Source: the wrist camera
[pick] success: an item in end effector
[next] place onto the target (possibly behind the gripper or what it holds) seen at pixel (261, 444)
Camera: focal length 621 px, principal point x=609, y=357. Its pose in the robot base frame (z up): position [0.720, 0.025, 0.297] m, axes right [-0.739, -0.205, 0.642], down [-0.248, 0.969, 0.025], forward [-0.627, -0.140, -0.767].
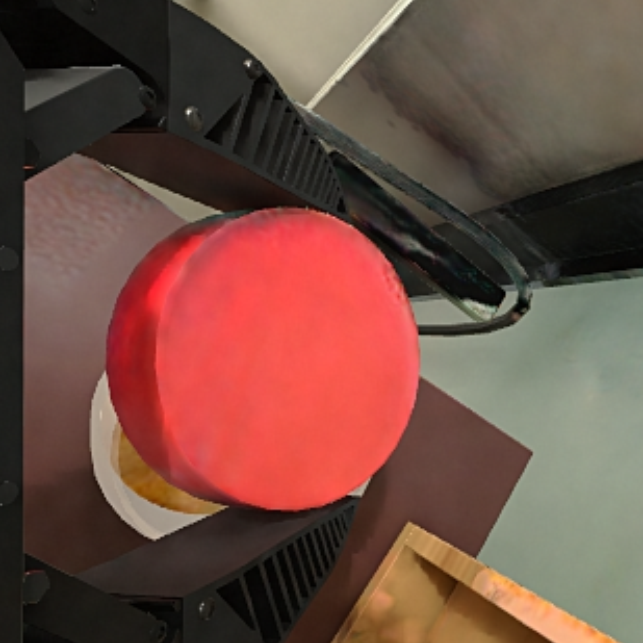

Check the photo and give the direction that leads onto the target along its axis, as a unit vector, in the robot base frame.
[0.00, 0.00, -1.00]
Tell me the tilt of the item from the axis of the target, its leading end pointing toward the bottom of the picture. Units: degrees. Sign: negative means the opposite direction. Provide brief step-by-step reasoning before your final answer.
Leading end at x=272, y=359
10 mm back along its center line: x=300, y=358
If it were straight, that would be at x=282, y=360
The difference has a component of 0.8 px toward the top of the picture
At about 4.16 px/mm, that's 0.8 / 4.16 = 0.2 mm
Its tail end leans asin(0.2 / 10) = 1° that way, so its leading end points toward the bottom of the picture
=> 1
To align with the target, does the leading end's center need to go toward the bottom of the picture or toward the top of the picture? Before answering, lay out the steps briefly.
Leading end at x=272, y=359, target at x=261, y=444
Gap along the axis ≈ 16.9 mm
Pushed straight on, it lands at x=258, y=357
Its miss has a component of 87.4 px toward the top of the picture
Scale that way ≈ 3.68 px/mm
Offset = 87.4 / 3.68 = 23.8 mm
=> Down
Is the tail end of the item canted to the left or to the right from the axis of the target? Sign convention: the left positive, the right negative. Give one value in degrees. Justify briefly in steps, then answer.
Leading end at x=272, y=359
10 mm back along its center line: x=300, y=358
If it were straight, that would be at x=282, y=360
The difference has a component of 19.3 px to the right
At about 4.56 px/mm, that's 19.3 / 4.56 = 4.2 mm
Its tail end leans asin(4.2 / 10) = 25° that way, so its leading end points to the left
=> -25
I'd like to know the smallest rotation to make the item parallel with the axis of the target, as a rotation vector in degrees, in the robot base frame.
[-8, 24, 0]
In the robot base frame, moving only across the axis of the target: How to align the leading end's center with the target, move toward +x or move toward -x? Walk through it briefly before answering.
Move to the right ≈ 0.3 mm, along [-0.96, -0.27, 0.00]
Move toward the bottom of the picture ≈ 23.8 mm, along [-0.27, 0.96, 0.00]
x: 0.3 × -0.96 + 23.8 × -0.27 = -6.7 mm
=> -x
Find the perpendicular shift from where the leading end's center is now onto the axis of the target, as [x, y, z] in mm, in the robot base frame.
[-6.7, 22.8, 0.0]
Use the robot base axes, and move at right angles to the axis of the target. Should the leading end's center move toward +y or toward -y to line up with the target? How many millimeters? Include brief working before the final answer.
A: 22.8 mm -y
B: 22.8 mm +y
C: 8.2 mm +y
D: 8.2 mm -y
Move to the right ≈ 0.3 mm, along [-0.96, -0.27, 0.00]
Move toward the bottom of the picture ≈ 23.8 mm, along [-0.27, 0.96, 0.00]
y: 0.3 × -0.27 + 23.8 × 0.96 = 22.8 mm
=> B
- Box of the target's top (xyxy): [111, 327, 379, 563]
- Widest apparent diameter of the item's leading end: 294 px
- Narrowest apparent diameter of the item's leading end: 275 px
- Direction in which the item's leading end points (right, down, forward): [-0.91, 0.01, 0.42]
